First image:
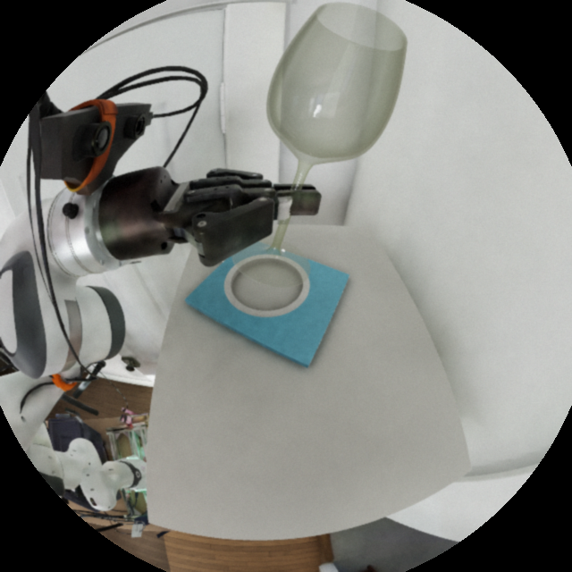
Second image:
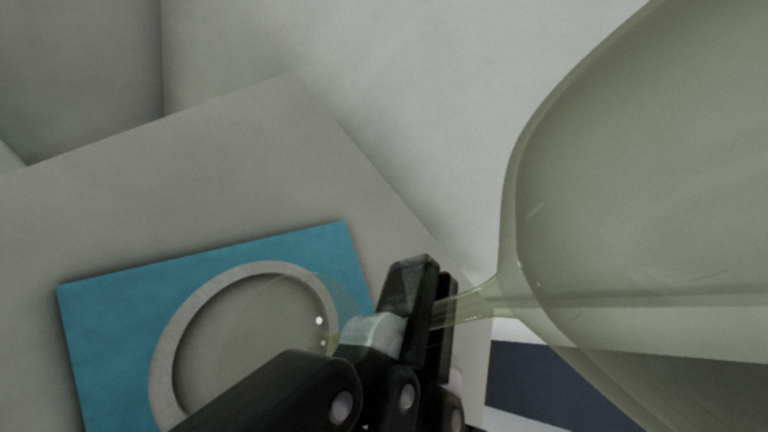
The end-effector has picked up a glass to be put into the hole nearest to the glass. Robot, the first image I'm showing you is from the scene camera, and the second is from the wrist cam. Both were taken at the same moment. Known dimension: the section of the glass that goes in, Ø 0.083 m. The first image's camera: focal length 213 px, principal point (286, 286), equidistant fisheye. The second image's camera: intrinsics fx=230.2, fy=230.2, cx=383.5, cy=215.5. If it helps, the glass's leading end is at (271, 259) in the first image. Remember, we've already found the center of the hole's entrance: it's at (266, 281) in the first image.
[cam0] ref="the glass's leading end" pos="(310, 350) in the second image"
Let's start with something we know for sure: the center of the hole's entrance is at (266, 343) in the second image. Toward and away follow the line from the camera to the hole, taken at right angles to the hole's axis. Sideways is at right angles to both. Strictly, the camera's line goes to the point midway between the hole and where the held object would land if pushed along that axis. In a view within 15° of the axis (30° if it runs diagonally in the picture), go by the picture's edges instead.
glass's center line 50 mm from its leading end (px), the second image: (379, 330)
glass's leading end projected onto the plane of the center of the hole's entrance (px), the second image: (282, 342)
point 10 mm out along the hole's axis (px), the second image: (271, 345)
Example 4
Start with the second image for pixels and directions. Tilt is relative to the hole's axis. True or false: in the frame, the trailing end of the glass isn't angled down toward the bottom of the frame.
True
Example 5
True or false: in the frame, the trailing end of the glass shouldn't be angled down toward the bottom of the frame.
False
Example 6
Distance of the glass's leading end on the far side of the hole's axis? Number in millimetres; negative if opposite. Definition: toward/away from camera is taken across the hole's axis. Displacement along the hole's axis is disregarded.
9
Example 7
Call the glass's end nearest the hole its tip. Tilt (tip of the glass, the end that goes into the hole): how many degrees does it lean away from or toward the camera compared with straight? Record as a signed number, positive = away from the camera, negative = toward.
-2°
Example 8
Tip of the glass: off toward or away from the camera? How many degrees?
Toward, 2°
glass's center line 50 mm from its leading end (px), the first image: (286, 216)
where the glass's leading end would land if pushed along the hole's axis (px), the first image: (271, 286)
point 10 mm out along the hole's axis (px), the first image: (266, 275)
